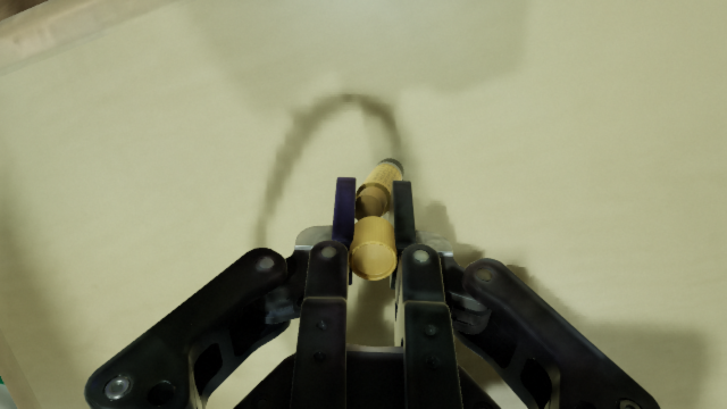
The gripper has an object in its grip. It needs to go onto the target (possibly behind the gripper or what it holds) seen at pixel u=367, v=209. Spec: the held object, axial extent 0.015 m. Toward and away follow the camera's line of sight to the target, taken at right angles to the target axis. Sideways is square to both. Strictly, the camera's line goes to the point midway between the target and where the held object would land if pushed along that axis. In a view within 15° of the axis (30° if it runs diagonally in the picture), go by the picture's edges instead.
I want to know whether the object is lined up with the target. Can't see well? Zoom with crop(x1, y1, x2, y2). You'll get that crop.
crop(310, 150, 440, 280)
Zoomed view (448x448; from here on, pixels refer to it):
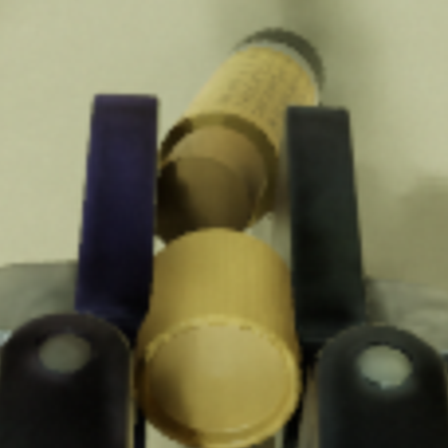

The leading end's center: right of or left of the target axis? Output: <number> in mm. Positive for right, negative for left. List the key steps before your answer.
Leading end at (217, 293), target at (197, 207)
Gap along the axis ≈ 16.3 mm
Pushed straight on, it lands at (242, 242)
Its miss has a component of 56.2 px right
Scale that way ≈ 9.25 px/mm
Offset = 56.2 / 9.25 = 6.1 mm
=> 6.1

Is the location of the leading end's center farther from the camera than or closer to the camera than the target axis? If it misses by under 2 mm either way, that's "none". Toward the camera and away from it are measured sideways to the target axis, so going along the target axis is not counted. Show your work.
Leading end at (217, 293), target at (197, 207)
Gap along the axis ≈ 16.3 mm
Pushed straight on, it lands at (242, 242)
Its miss has a component of 9.2 px farther from the camera
Scale that way ≈ 8.69 px/mm
Offset = 9.2 / 8.69 = 1.1 mm
=> none

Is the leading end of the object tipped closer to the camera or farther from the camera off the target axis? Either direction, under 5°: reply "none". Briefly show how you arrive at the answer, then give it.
Leading end at (217, 293)
10 mm back along its center line: (217, 352)
If it were straight, that would be at (199, 330)
The difference has a component of 13.5 px farther from the camera
At about 9.86 px/mm, that's 13.5 / 9.86 = 1.4 mm
Its back end leans asin(1.4 / 10) = 8° that way, so its leading end points closer to the camera
=> Closer

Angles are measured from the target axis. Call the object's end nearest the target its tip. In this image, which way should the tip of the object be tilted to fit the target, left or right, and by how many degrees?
Right, 14 degrees

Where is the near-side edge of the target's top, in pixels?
(221, 162)

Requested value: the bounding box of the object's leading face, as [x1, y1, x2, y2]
[139, 227, 294, 356]

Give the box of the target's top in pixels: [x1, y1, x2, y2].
[145, 155, 249, 257]

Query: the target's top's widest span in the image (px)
107 px

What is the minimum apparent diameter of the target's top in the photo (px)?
99 px

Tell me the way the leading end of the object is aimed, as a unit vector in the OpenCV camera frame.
[0.02, -0.50, 0.87]
